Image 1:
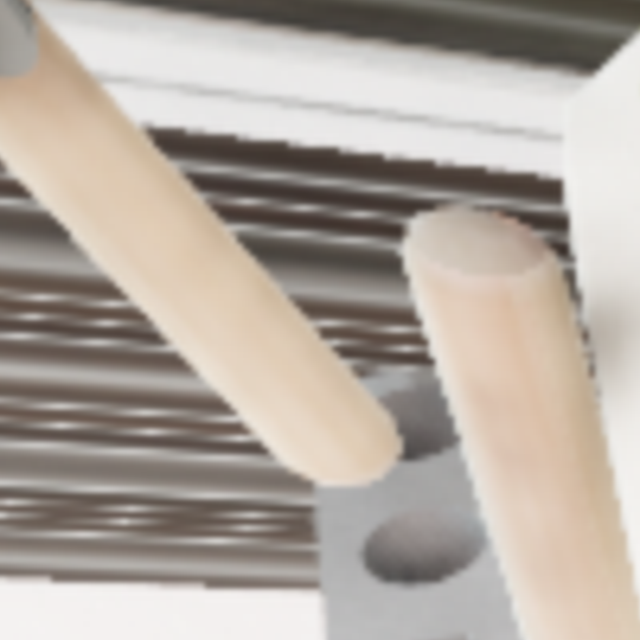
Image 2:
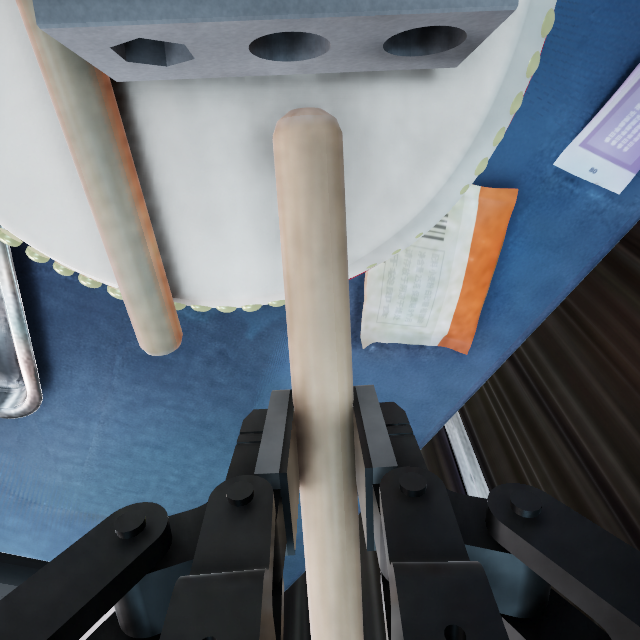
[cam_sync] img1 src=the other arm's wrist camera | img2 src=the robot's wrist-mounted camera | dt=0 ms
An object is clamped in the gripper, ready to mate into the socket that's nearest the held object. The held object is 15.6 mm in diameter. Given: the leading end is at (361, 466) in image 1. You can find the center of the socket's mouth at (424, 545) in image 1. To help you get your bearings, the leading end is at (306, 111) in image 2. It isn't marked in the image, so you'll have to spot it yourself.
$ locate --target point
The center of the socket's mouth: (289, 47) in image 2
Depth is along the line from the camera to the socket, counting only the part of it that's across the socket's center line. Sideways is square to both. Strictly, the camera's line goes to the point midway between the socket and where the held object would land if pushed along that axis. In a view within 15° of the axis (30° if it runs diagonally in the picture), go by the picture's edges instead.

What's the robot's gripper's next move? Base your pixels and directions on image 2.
Move the object 2.8 mm to the left. Then guide it straight in.

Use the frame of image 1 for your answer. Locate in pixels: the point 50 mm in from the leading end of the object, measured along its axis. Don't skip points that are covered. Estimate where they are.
(82, 155)

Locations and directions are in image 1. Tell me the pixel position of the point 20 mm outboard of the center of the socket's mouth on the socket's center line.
(327, 439)

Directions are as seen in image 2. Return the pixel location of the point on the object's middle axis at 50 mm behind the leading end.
(319, 329)

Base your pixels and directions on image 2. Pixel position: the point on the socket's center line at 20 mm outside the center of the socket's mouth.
(295, 147)

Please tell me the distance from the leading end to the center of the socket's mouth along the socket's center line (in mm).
12.8 mm

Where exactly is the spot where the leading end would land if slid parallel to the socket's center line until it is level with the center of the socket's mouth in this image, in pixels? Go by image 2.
(302, 47)

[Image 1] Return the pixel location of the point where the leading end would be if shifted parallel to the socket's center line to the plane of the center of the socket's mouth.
(422, 533)

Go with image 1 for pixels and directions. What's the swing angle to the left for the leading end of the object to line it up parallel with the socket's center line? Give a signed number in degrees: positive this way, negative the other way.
0

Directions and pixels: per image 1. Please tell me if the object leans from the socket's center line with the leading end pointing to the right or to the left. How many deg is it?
0°

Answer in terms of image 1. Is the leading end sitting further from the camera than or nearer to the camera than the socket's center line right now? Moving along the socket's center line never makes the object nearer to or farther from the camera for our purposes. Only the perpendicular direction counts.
further
